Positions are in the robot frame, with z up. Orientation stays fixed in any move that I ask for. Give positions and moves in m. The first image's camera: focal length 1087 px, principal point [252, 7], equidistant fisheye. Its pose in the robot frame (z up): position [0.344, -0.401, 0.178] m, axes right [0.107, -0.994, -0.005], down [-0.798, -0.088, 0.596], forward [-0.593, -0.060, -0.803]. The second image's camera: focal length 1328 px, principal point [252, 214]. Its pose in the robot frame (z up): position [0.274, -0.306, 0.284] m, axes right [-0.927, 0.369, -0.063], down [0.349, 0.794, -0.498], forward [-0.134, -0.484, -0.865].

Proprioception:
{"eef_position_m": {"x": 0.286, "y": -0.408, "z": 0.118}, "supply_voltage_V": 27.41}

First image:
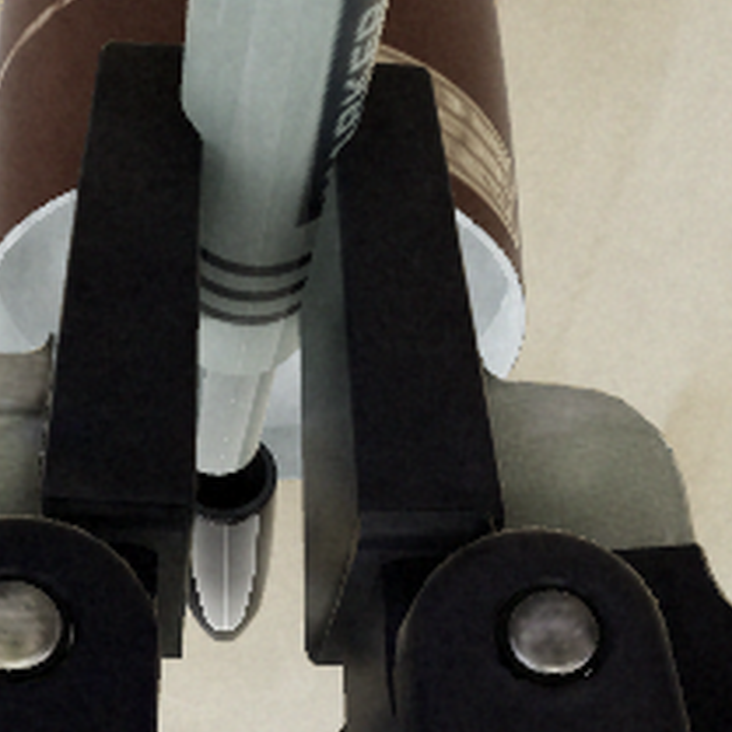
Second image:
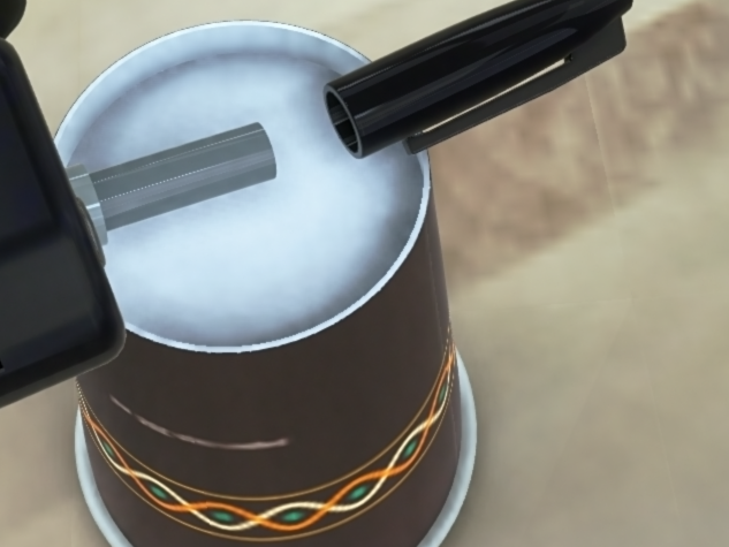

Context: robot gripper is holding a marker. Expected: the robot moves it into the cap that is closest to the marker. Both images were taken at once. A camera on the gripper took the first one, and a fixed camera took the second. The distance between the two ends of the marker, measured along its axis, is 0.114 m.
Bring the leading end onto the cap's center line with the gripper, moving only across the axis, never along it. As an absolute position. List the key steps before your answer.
Now at {"x": 0.286, "y": -0.408, "z": 0.118}
Move by {"x": 0.000, "y": -0.001, "z": -0.003}
x: 0.286 + 0.000 = 0.286
y: -0.408 - 0.001 = -0.409
z: 0.118 - 0.003 = 0.115
So: {"x": 0.286, "y": -0.409, "z": 0.115}
